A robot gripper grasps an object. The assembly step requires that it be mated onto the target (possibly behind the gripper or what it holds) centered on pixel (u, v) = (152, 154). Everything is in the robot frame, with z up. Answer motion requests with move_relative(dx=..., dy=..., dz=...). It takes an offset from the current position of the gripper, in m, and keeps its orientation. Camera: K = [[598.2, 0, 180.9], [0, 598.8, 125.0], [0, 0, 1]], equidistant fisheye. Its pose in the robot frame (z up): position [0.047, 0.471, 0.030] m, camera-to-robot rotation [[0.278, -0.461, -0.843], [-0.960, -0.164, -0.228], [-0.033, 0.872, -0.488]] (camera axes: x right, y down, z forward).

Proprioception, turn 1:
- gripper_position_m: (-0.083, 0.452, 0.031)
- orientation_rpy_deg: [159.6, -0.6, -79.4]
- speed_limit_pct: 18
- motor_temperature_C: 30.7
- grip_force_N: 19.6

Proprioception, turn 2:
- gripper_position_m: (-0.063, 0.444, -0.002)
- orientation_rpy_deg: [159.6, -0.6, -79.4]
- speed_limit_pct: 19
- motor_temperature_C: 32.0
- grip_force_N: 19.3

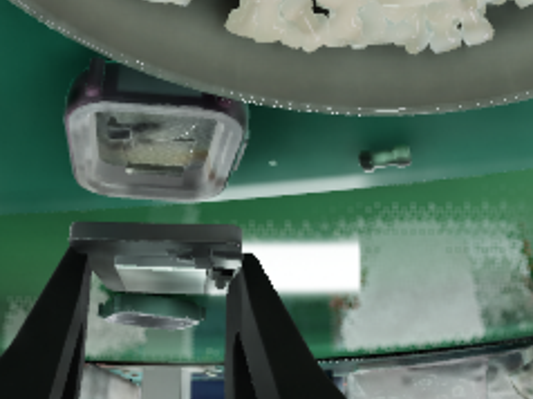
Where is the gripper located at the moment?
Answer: (-0.063, 0.444, -0.002)

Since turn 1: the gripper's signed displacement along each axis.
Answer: (0.020, -0.008, -0.033)

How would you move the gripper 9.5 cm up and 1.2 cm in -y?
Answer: move_relative(dx=0.000, dy=-0.012, dz=0.095)
